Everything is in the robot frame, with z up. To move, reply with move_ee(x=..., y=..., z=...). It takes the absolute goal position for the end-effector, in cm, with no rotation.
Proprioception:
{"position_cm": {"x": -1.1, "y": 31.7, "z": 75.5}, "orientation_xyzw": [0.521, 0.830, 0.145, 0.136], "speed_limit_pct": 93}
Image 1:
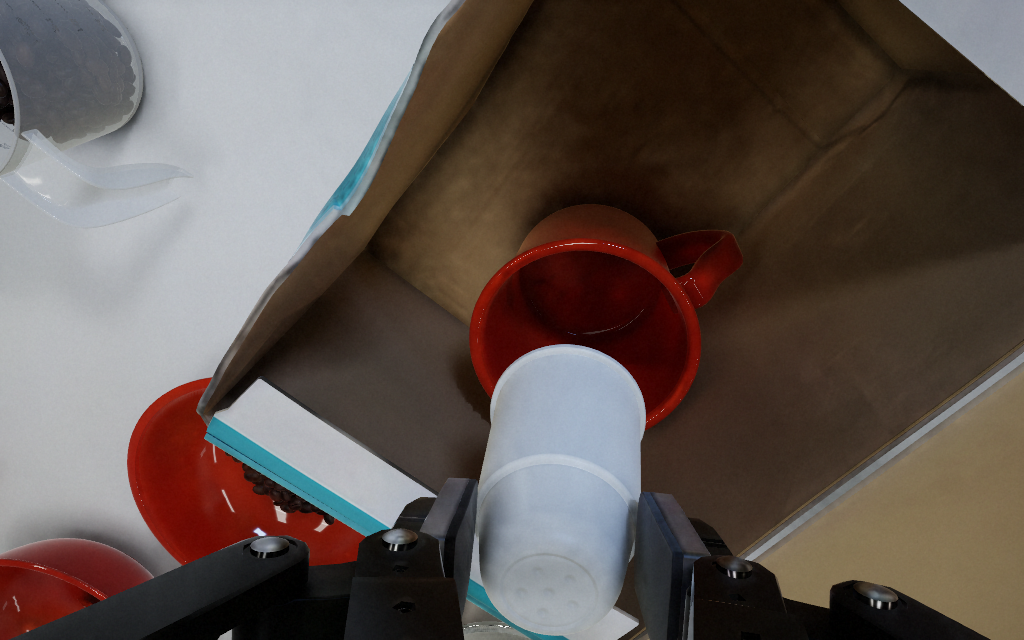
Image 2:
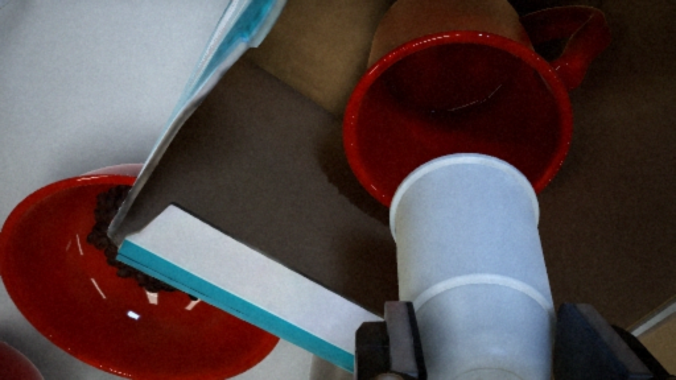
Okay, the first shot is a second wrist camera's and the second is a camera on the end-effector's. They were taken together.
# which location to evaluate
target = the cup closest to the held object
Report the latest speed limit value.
93%
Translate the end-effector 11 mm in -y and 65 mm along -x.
move_ee(x=-7.6, y=30.6, z=75.5)
